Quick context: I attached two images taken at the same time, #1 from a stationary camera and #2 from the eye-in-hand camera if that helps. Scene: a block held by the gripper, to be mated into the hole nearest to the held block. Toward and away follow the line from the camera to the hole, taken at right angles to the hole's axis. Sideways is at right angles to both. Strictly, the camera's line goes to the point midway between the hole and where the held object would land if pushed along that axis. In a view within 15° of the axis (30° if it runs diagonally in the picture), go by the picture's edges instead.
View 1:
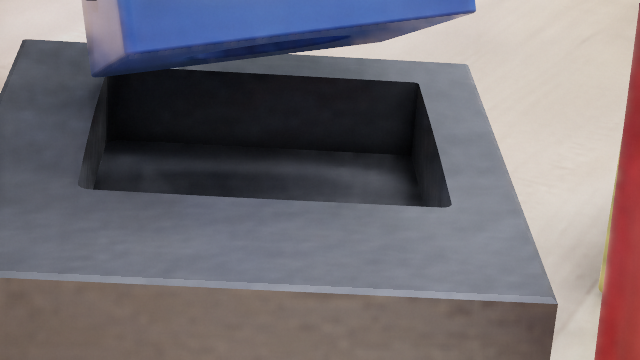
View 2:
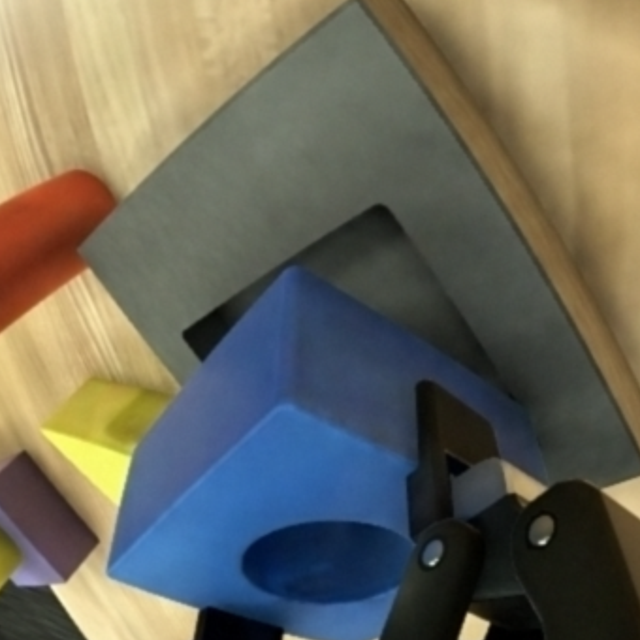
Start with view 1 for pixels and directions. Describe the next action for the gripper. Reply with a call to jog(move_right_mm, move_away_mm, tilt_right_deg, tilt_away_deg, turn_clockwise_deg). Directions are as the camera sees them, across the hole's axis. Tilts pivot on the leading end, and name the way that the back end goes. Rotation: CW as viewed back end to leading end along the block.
jog(0.0, -0.7, 11, -21, 12)
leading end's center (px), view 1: [269, 47]
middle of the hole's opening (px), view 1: [264, 130]
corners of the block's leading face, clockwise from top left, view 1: [87, 79], [124, 55], [481, 11], [383, 42]
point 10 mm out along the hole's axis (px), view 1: [267, 89]
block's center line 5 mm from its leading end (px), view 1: [266, 26]
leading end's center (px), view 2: [327, 435]
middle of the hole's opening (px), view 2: [352, 390]
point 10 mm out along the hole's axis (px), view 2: [339, 411]
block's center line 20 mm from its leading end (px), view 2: [328, 500]
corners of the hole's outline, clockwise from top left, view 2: [178, 333], [383, 197], [548, 452], [330, 521]
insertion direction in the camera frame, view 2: [0.35, -0.50, 0.79]
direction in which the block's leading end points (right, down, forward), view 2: [-0.03, -0.67, 0.74]
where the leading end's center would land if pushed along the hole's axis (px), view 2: [353, 392]
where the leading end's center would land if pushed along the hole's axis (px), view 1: [264, 129]
